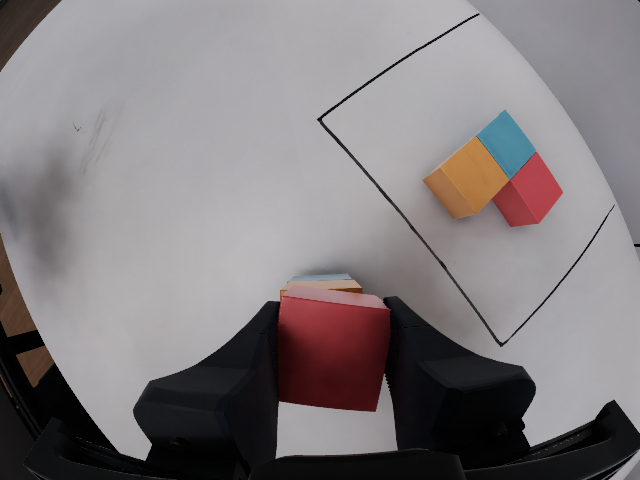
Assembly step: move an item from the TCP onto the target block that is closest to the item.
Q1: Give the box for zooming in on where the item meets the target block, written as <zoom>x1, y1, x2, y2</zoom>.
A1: <zoom>230, 240, 400, 410</zoom>
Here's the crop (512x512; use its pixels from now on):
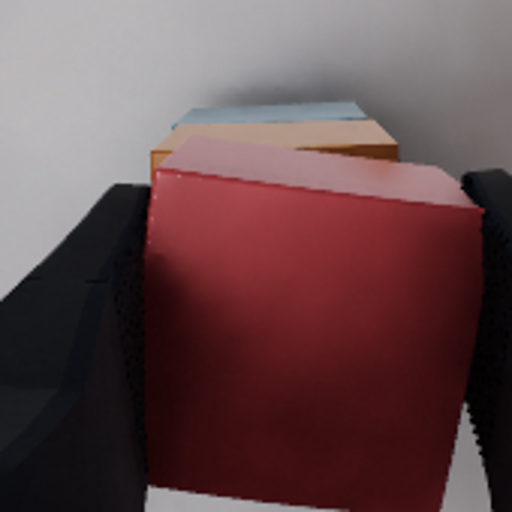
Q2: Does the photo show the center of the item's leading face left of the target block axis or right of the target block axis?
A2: Right
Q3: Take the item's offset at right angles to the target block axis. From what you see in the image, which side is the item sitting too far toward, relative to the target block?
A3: The right
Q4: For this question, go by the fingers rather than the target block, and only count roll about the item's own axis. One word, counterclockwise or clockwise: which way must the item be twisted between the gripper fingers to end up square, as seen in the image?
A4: counterclockwise
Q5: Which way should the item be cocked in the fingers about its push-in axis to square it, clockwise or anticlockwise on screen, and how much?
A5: anticlockwise, 9°
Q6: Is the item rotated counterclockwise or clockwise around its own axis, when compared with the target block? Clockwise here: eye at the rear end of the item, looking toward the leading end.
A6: Clockwise
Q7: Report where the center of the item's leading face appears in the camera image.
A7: [297, 274]
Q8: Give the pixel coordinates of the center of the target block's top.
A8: [276, 269]
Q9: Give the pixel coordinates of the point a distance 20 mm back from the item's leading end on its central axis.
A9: [300, 310]
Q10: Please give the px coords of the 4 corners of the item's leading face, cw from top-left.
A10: [189, 133], [441, 166], [400, 403], [158, 372]
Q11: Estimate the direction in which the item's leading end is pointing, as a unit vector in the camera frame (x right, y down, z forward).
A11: [0.01, 0.05, 1.00]
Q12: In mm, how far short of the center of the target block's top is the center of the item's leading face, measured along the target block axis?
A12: 3 mm
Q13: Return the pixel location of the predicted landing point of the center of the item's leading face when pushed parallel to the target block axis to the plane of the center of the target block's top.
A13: [297, 270]
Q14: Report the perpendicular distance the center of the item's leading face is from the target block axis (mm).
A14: 3
